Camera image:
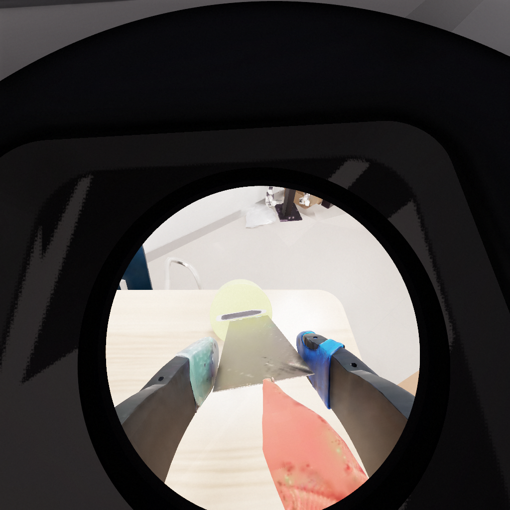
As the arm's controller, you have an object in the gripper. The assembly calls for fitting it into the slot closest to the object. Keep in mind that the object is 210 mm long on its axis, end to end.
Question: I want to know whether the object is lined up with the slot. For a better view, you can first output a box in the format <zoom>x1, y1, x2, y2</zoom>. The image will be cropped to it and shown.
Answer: <zoom>170, 250, 340, 420</zoom>
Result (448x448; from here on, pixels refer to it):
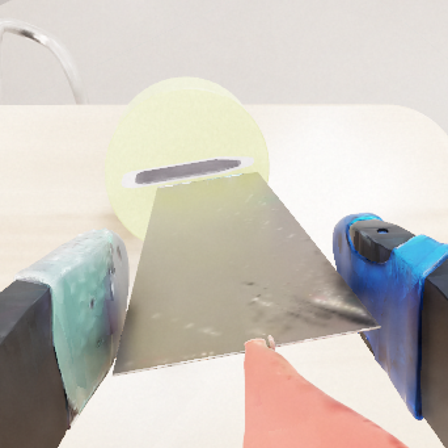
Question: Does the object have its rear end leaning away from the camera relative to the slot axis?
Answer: no
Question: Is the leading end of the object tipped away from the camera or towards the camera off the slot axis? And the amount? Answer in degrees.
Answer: away, 8.0 degrees
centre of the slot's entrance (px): [188, 170]
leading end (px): [207, 179]
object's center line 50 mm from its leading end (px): [217, 205]
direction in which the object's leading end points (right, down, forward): [-0.10, 0.12, 0.99]
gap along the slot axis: 19.6 mm
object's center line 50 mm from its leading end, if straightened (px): [220, 225]
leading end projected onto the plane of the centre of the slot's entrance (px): [204, 166]
